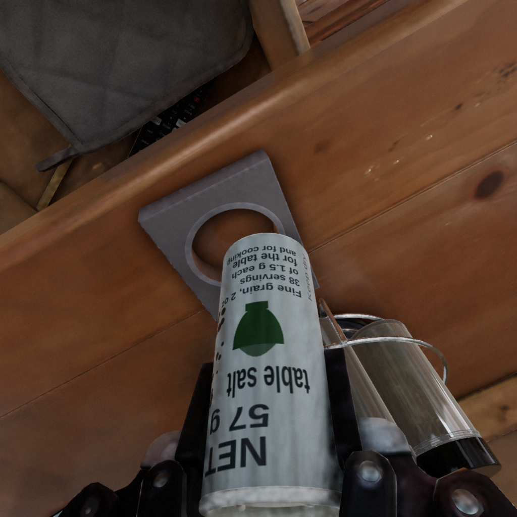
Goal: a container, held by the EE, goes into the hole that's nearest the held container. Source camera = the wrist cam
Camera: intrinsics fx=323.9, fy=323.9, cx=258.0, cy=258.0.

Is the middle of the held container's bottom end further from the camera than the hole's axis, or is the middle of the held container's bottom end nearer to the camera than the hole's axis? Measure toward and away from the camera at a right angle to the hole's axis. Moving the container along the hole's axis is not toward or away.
Further
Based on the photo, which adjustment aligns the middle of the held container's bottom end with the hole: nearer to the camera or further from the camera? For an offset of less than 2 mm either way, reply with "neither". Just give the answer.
Nearer
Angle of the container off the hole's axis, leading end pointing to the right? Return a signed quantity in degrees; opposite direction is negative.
+15
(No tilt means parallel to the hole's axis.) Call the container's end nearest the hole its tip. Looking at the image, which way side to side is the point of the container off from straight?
Right
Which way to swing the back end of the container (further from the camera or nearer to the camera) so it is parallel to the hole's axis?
Nearer
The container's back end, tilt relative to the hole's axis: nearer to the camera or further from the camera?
Further
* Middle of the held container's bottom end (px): x=266, y=263
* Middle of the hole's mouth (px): x=237, y=248
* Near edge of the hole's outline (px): x=222, y=211
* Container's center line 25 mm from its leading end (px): x=267, y=305
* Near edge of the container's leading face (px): x=255, y=232
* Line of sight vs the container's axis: 46°
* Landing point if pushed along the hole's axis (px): x=259, y=248
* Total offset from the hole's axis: 12.0 mm
